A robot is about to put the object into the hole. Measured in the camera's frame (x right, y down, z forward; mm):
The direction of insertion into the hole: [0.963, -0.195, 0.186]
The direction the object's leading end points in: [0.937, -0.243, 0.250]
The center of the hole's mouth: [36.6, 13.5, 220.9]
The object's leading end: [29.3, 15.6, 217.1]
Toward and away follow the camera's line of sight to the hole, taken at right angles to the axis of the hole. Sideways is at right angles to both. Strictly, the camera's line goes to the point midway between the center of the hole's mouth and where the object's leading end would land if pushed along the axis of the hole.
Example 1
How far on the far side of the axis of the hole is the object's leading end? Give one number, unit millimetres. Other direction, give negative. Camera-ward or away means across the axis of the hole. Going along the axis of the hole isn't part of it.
-2.2
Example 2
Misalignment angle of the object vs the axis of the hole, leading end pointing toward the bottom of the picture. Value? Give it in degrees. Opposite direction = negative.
-3
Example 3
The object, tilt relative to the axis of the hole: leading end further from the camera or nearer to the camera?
Further
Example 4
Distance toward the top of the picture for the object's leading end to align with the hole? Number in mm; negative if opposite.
0.9
